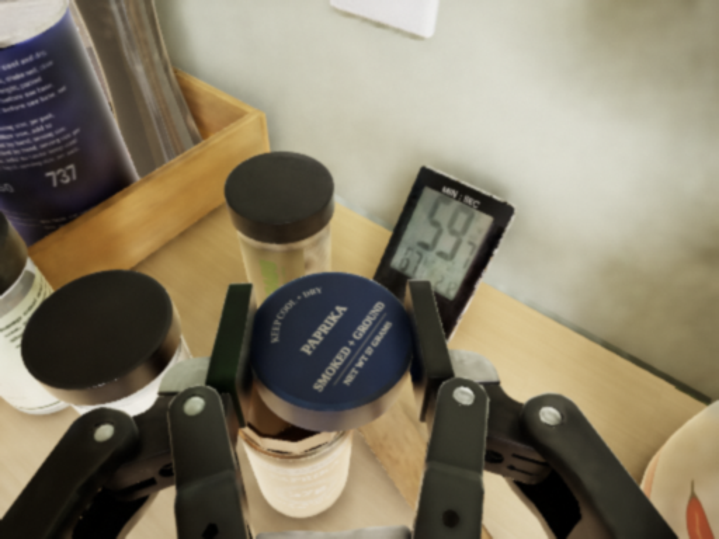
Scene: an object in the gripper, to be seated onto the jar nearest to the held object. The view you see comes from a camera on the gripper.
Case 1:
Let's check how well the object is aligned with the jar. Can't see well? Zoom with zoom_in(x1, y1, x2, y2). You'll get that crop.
zoom_in(110, 129, 520, 539)
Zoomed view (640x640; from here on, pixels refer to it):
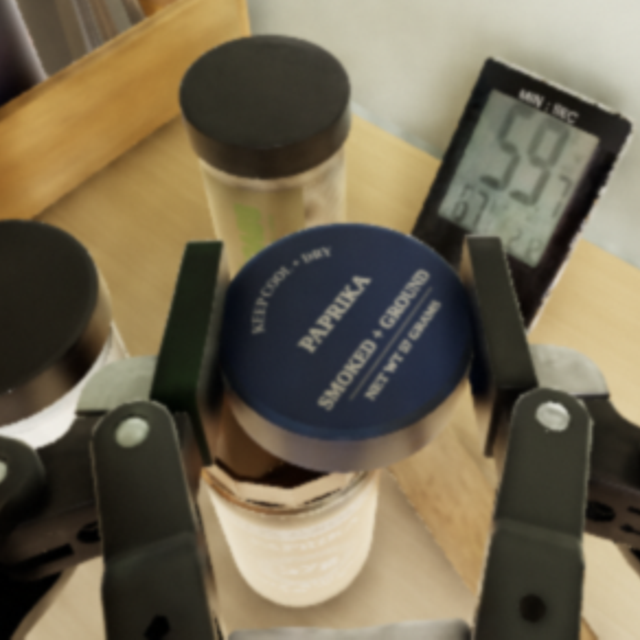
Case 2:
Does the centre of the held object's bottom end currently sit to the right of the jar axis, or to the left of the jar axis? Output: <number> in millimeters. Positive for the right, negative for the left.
13
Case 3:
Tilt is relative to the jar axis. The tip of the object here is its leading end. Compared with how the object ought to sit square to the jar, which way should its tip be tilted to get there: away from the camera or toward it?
Away from the camera
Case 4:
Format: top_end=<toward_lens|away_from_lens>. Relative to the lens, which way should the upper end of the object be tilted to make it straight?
top_end=toward_lens
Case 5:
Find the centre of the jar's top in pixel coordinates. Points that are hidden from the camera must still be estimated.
(286, 387)
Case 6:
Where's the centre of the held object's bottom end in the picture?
(346, 354)
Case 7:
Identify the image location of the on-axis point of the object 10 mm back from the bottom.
(346, 327)
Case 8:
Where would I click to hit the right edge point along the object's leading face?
(466, 342)
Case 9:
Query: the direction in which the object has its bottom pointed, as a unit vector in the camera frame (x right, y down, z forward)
[-0.03, 0.67, 0.74]
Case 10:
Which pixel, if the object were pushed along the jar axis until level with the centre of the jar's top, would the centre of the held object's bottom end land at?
(346, 384)
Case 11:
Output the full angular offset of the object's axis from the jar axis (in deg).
3
